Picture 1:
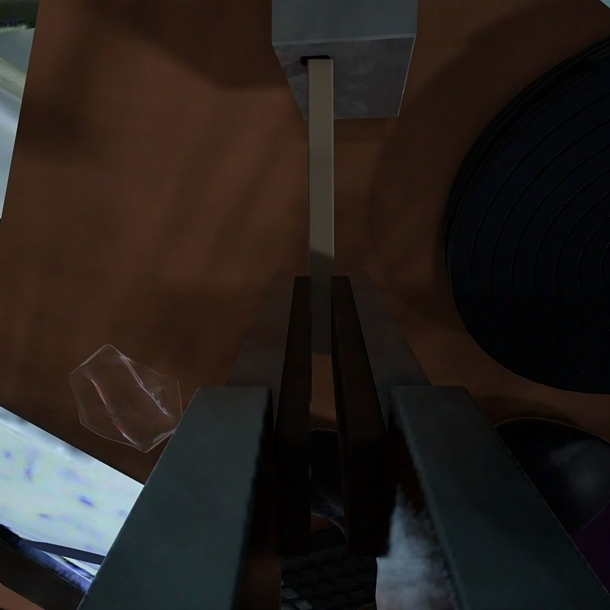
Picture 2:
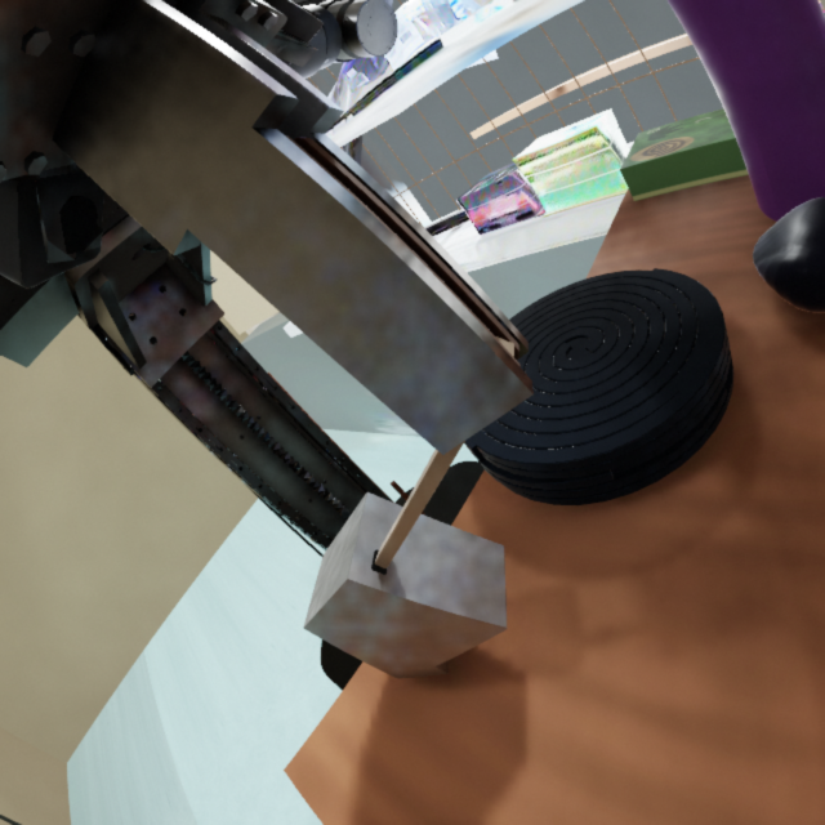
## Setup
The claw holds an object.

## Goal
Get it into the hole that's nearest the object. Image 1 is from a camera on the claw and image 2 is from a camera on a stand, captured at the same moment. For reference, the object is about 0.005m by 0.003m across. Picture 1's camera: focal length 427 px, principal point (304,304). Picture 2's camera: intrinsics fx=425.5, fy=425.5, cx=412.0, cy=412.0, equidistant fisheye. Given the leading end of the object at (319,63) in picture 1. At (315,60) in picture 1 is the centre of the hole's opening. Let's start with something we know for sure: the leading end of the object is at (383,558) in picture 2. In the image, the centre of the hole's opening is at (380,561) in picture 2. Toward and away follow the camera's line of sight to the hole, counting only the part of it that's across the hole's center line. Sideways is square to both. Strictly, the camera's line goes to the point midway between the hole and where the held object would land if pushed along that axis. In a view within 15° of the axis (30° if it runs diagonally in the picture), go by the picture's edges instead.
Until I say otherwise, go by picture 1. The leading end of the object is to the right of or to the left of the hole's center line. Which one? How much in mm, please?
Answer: 0.9 mm right
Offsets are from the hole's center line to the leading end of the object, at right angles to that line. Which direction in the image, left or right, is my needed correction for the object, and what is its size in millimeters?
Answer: Left, 0.9 mm
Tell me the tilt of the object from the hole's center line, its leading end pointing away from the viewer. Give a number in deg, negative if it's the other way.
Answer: 7
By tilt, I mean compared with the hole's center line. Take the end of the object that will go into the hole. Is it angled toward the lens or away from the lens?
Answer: Away from the lens
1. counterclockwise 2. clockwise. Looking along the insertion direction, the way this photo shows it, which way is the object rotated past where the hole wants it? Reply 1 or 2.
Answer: 2
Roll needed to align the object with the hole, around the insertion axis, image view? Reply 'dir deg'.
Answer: ccw 8
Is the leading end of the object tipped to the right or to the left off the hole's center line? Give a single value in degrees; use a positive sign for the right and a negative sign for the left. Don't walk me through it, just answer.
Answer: -1
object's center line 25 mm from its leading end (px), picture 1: (320,191)
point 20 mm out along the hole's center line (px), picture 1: (313,165)
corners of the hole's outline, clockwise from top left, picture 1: (299,56), (328,54), (330,64), (301,65)
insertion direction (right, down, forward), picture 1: [0.01, -1.00, -0.10]
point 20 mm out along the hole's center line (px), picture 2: (422,516)
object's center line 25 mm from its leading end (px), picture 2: (424,488)
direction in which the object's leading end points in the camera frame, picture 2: [-0.35, 0.75, 0.57]
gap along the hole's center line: 0.5 mm
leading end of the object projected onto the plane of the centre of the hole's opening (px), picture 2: (382,559)
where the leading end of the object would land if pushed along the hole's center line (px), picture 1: (319,60)
